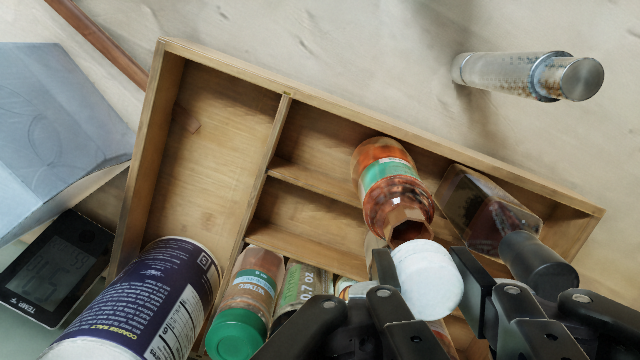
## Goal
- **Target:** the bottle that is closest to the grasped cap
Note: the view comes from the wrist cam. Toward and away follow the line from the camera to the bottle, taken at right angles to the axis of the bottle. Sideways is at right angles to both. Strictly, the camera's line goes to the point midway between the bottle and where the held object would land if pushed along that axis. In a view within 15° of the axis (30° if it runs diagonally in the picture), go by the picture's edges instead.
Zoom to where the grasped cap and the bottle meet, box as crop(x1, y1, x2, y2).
crop(320, 160, 460, 300)
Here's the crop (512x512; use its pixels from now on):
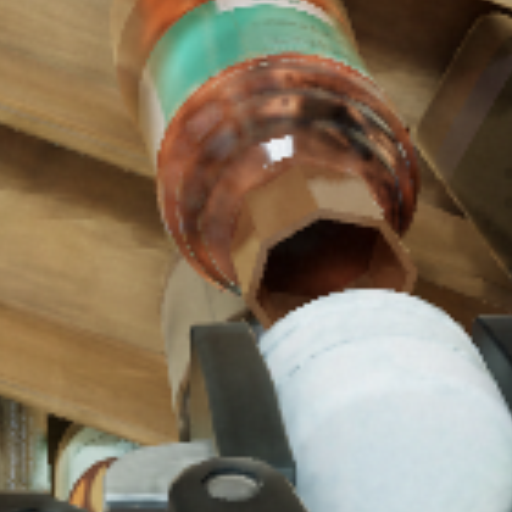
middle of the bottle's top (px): x=331, y=285
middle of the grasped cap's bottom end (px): x=360, y=395
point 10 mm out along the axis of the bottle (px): x=345, y=320
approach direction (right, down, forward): [0.03, -0.32, 0.95]
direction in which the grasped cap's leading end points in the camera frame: [0.03, -0.30, 0.95]
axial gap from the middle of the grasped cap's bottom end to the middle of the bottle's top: 27.2 mm
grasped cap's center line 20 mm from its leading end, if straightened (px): x=401, y=494
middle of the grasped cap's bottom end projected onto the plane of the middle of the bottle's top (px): x=318, y=291

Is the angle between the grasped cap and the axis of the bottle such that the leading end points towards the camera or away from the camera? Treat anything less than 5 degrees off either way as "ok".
ok
